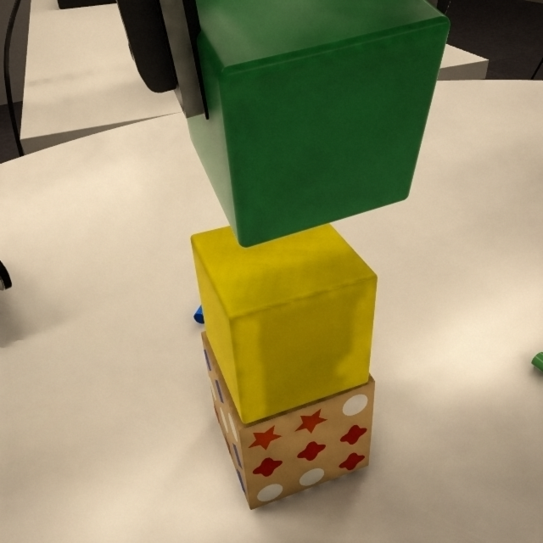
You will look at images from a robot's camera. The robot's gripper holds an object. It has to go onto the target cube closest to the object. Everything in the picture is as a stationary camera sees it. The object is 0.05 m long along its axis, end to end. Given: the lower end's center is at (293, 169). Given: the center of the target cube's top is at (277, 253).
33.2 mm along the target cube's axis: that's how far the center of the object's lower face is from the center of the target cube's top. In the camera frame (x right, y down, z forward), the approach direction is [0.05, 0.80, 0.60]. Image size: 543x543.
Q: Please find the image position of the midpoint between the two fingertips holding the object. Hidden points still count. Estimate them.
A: (295, 82)
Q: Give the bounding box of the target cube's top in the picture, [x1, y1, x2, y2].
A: [188, 203, 380, 318]
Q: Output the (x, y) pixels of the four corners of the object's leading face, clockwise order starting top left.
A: (190, 140), (334, 104), (410, 201), (241, 253)
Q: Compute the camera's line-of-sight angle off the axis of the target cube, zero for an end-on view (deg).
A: 55
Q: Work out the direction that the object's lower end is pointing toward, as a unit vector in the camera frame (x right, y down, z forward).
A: [0.03, 0.62, 0.79]
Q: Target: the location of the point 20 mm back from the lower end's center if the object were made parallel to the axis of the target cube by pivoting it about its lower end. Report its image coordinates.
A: (292, 101)
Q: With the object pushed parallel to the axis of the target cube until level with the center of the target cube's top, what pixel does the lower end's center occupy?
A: (295, 261)
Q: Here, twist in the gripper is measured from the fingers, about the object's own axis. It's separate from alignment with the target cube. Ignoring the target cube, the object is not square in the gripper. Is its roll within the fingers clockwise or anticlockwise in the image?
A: Anticlockwise
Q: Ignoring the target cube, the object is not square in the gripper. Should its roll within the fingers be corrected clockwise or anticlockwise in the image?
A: Clockwise
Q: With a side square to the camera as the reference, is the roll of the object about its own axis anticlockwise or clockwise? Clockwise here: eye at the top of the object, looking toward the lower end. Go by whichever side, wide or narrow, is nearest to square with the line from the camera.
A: Anticlockwise
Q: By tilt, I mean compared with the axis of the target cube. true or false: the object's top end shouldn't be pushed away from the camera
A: false
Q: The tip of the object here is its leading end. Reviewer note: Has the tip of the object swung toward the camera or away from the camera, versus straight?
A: The tip has swung 15° away from the camera.
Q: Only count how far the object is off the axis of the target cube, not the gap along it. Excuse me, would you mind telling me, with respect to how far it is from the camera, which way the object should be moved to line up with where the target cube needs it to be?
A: Farther from the camera
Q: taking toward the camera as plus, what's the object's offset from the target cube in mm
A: +5.5 mm
